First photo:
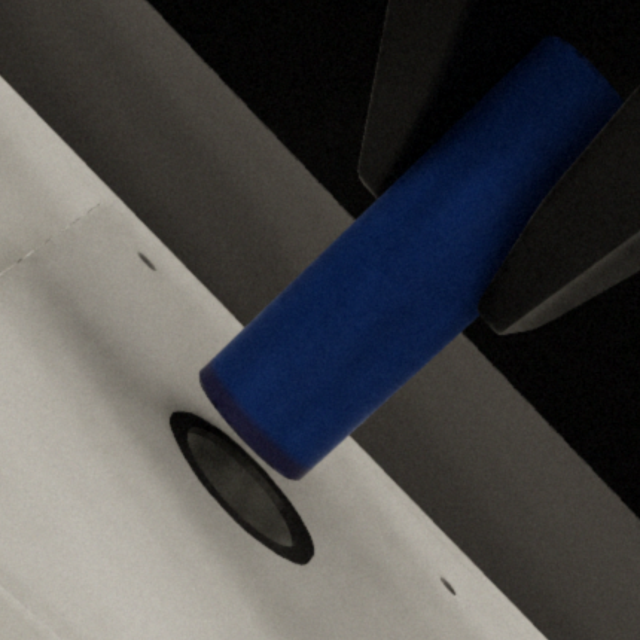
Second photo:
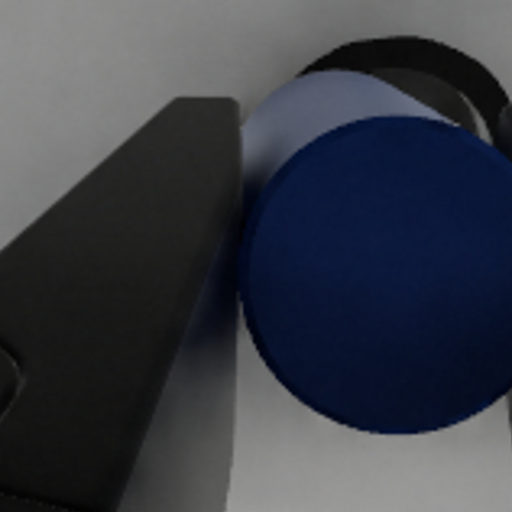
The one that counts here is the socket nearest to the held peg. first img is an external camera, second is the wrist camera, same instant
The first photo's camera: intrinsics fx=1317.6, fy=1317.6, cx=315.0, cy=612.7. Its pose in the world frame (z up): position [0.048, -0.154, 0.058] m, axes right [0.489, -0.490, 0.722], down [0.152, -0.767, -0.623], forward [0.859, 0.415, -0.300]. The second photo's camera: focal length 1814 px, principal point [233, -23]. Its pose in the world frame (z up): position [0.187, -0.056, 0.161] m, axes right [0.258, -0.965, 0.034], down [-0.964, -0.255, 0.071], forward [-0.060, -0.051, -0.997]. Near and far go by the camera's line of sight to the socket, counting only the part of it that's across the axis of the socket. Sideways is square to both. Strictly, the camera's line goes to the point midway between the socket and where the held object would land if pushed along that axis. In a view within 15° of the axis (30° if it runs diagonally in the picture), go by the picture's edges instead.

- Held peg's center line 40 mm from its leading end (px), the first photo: [526, 166]
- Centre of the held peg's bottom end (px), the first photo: [247, 428]
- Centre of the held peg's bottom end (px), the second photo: [335, 173]
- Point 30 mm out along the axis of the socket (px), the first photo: [449, 296]
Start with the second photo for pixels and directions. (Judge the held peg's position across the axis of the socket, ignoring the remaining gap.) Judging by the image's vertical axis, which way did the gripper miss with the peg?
Up
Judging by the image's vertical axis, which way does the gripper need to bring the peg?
Down
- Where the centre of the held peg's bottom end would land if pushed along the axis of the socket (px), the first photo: [220, 453]
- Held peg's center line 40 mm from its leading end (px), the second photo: [381, 244]
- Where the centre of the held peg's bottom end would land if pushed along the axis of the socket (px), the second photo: [331, 164]
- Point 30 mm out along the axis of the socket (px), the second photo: [448, 258]
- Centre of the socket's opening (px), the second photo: [391, 173]
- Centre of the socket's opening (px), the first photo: [243, 486]
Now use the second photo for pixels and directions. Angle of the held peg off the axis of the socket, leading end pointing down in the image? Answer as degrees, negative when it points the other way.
5
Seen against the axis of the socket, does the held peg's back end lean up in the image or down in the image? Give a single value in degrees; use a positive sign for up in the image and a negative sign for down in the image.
5
